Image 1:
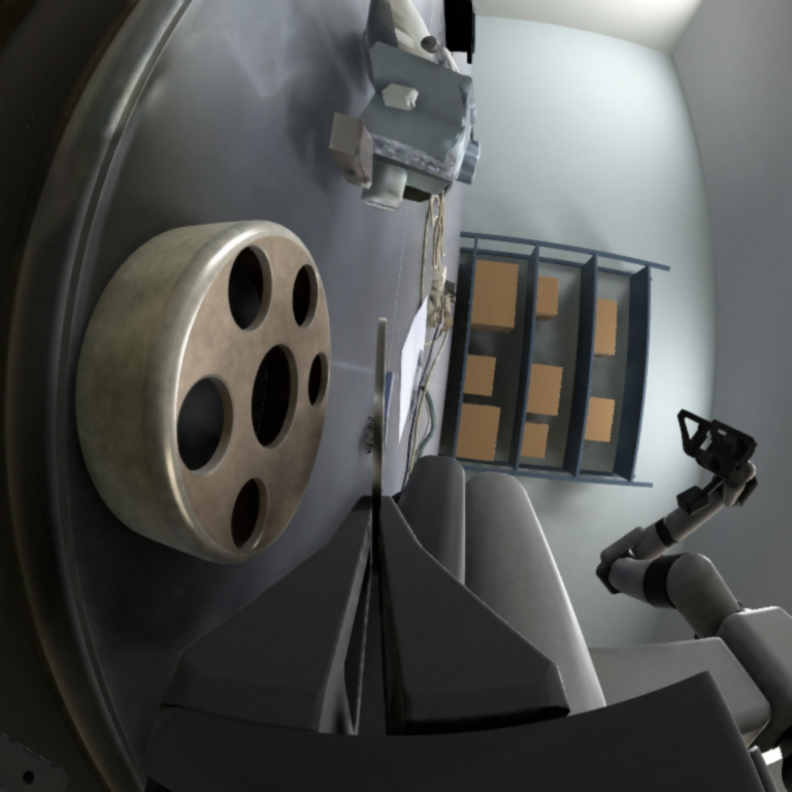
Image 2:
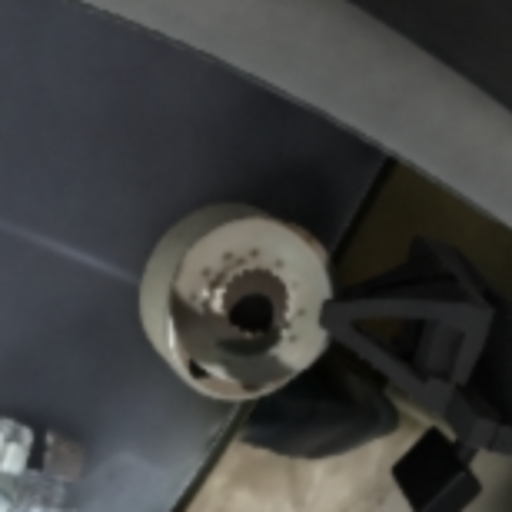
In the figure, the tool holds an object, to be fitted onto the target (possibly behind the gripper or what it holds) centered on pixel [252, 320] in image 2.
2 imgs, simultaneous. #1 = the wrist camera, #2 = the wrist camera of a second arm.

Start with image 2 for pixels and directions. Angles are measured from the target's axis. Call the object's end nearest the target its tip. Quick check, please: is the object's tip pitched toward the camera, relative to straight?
No
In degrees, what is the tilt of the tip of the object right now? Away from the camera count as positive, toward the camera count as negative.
+8.9°
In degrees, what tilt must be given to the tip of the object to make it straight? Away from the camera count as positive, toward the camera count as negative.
-8.9°
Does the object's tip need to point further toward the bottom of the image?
Yes
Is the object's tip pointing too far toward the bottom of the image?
No
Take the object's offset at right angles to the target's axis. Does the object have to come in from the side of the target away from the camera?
No
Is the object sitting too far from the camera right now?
No
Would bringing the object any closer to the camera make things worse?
Yes
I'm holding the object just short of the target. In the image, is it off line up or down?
up
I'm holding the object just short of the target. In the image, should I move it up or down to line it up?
down
